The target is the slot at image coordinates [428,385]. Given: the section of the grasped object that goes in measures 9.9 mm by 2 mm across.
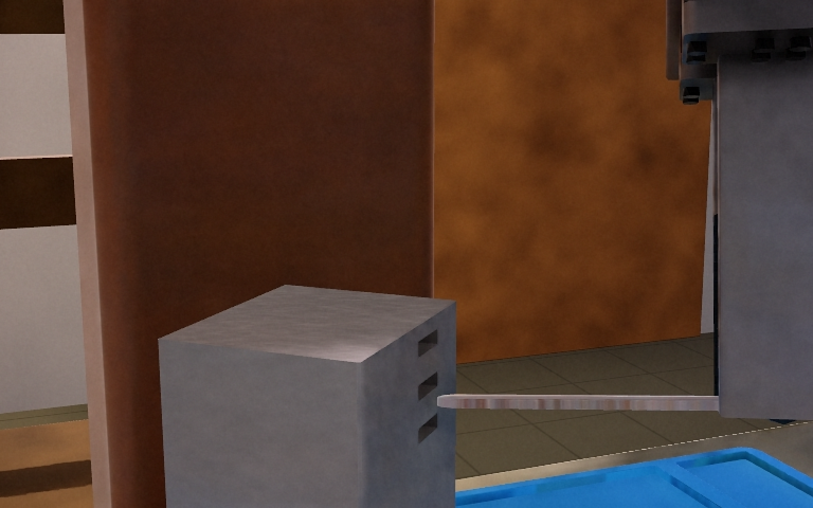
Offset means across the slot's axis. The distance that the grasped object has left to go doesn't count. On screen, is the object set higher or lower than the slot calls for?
lower

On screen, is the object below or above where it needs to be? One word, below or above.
below

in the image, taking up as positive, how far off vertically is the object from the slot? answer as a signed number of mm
-3 mm

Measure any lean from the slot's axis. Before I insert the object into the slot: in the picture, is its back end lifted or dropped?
Lifted

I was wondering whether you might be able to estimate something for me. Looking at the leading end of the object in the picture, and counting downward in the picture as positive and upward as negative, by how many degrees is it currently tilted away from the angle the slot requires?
+7°

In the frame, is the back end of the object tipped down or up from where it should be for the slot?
up

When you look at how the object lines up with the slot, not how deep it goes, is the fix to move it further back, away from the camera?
No

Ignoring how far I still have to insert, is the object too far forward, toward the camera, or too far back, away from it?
It's too far back.

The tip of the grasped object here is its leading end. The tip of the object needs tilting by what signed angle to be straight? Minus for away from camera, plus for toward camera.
-8°
